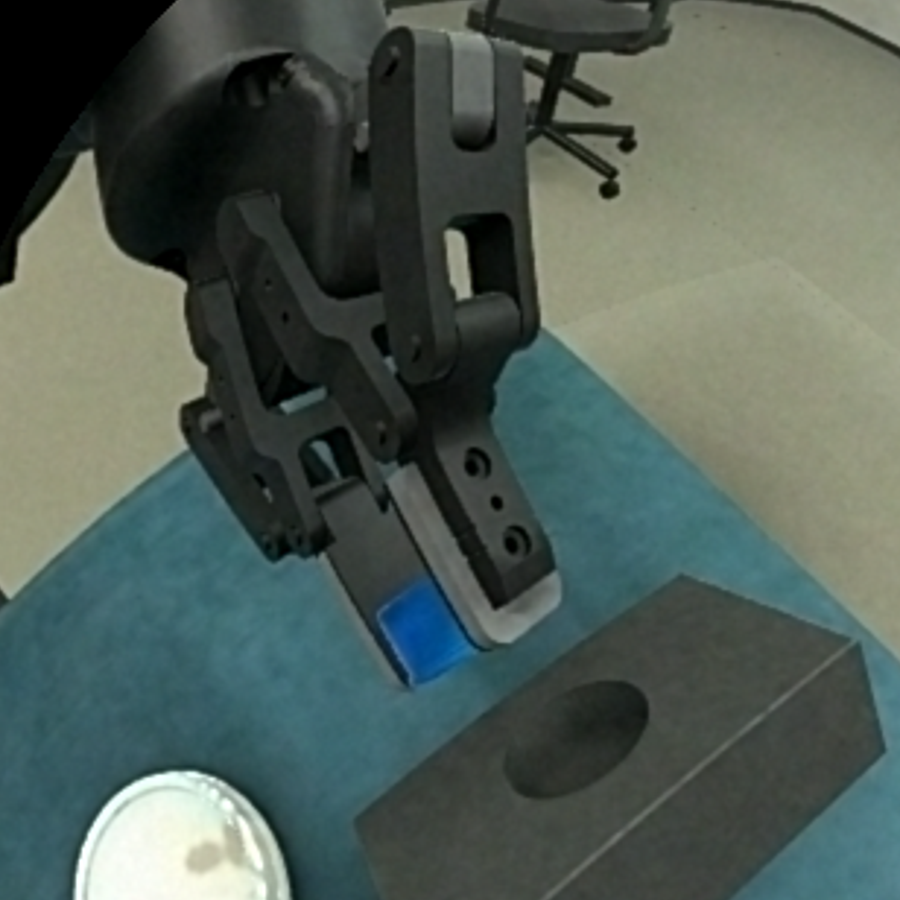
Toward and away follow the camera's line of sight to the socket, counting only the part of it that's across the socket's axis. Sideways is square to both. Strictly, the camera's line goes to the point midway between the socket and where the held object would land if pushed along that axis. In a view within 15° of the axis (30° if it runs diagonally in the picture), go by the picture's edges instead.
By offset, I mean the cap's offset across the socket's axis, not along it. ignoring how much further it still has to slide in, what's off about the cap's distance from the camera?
it's too far
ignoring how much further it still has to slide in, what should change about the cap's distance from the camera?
make it closer
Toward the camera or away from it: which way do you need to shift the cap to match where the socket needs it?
Toward
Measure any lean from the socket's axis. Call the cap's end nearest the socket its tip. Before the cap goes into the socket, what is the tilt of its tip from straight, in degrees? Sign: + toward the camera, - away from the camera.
+18°
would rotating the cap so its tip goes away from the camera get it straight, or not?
yes
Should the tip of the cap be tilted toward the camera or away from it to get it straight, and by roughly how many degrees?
Away from the camera, 18°
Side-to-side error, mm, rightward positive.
-8 mm
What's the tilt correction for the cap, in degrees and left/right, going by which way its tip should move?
2° left
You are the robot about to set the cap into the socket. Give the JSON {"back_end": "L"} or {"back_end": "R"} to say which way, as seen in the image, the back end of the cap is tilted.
{"back_end": "L"}
